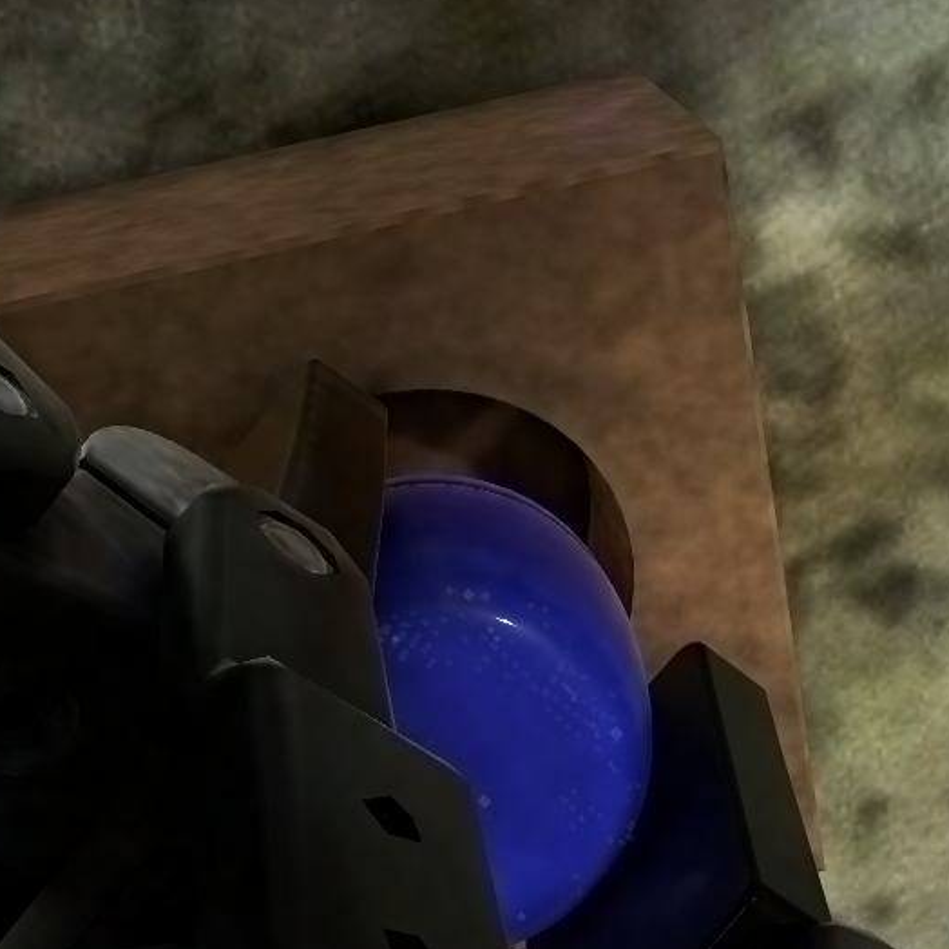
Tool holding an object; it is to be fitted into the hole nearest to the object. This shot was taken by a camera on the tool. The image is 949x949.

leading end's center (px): (430, 646)
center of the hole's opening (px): (414, 603)
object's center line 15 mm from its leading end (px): (431, 731)
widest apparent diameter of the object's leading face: 377 px
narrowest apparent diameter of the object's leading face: 348 px
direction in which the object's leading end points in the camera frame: [0.01, -0.21, 0.98]
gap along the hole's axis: 7.4 mm
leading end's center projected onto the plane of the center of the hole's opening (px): (414, 602)
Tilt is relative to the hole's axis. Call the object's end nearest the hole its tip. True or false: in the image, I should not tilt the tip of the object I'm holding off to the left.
False
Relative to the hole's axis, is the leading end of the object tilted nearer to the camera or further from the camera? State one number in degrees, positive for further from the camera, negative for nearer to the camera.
+8
